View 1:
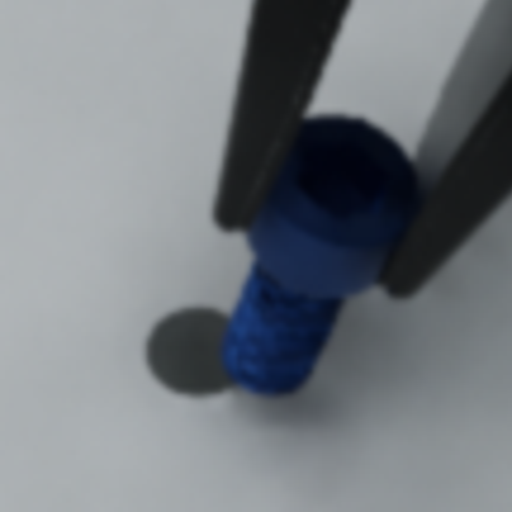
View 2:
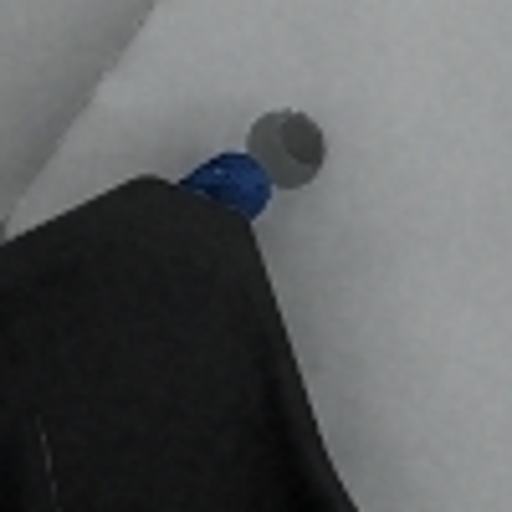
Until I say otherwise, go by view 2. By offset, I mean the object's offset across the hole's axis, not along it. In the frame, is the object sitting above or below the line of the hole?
Below
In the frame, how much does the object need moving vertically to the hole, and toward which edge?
4 mm, toward the top edge
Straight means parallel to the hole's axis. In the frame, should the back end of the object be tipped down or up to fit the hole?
up
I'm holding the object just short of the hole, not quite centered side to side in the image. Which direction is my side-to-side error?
Leftward.
